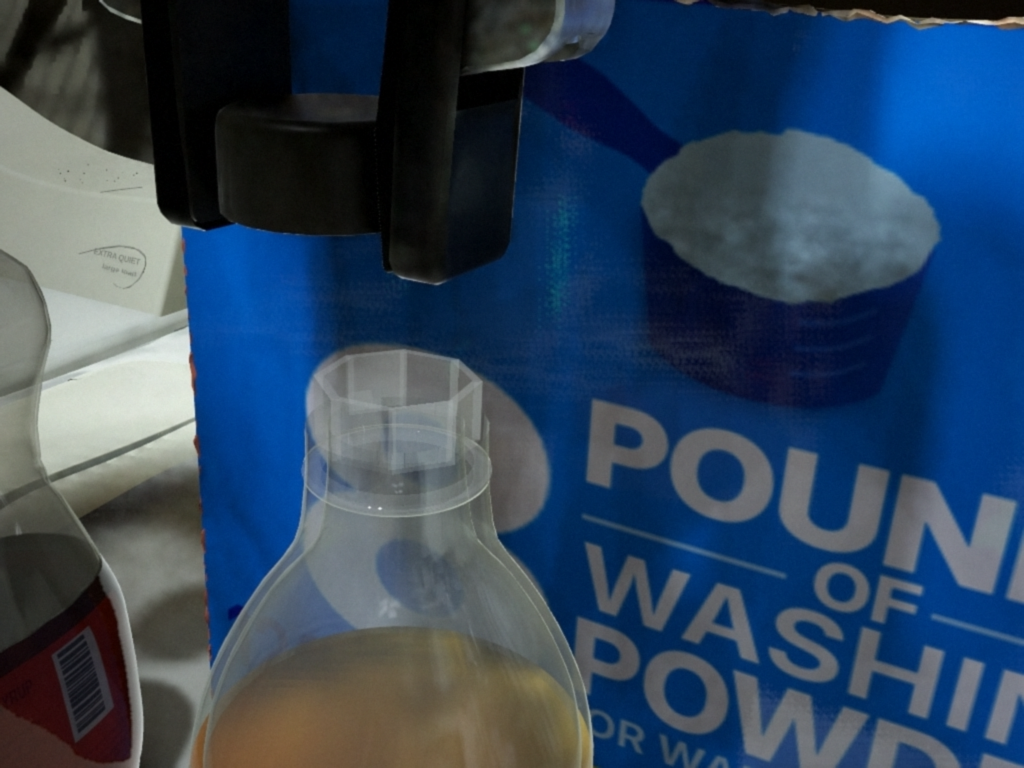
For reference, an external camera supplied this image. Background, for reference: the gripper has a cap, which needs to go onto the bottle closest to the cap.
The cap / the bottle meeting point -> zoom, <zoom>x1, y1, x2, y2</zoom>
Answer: <zoom>50, 120, 510, 580</zoom>
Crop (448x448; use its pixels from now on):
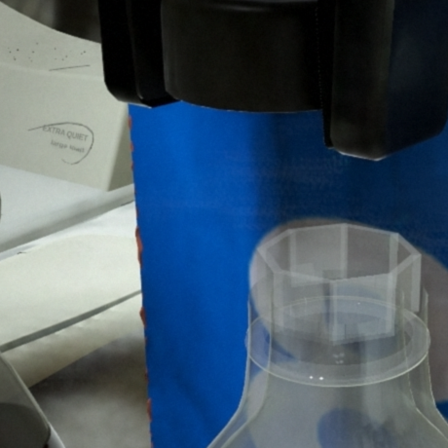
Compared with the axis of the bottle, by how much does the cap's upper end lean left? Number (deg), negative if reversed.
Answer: 1
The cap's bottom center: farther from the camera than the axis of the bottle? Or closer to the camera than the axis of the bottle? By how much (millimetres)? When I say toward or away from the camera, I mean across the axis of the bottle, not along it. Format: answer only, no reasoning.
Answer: closer, 2 mm
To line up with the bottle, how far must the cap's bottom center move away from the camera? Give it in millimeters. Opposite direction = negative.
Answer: 2
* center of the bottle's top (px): (339, 250)
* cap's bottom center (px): (277, 85)
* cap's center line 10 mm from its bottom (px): (274, 12)
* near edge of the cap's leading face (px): (273, 113)
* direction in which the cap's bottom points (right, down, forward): [-0.03, 0.92, 0.38]
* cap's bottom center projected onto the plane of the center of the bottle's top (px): (279, 256)
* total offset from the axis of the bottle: 9 mm
